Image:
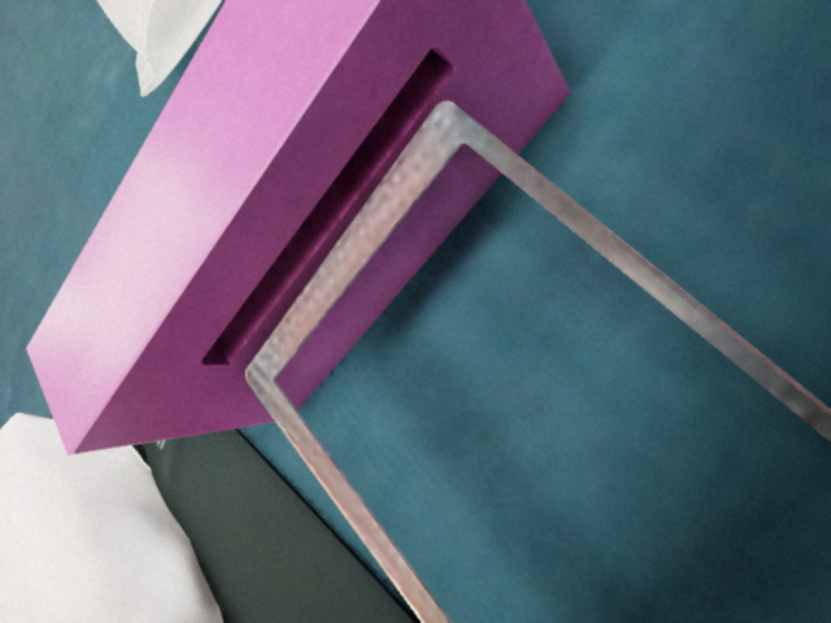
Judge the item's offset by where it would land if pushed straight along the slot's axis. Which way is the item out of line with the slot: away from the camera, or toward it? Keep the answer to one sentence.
It is out of line away from the camera.
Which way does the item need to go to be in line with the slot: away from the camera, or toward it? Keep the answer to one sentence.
It needs to go toward the camera.
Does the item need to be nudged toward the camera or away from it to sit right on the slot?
Toward it
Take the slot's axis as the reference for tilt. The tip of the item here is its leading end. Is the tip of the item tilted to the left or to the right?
The tip is tilted to the left.
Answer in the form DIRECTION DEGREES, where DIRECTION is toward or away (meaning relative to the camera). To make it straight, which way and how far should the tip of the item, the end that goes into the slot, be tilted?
away 3
